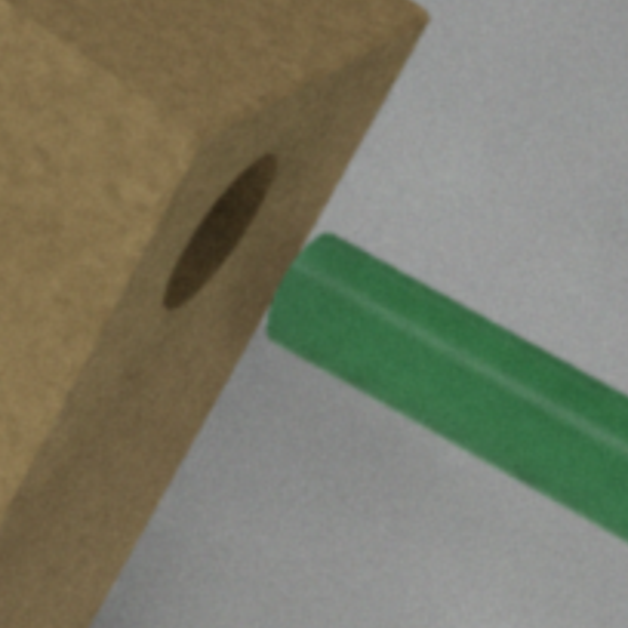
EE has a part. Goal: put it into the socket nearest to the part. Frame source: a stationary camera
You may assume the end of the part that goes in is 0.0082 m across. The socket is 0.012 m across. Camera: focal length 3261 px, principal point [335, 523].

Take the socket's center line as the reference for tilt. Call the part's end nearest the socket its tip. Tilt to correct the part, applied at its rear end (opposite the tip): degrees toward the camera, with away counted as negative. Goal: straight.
-8.7°

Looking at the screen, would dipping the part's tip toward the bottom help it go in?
No

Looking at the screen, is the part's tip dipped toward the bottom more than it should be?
Yes

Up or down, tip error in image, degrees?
Down 5.1°

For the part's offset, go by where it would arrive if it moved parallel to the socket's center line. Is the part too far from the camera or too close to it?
Too far from the camera, by 3 mm.
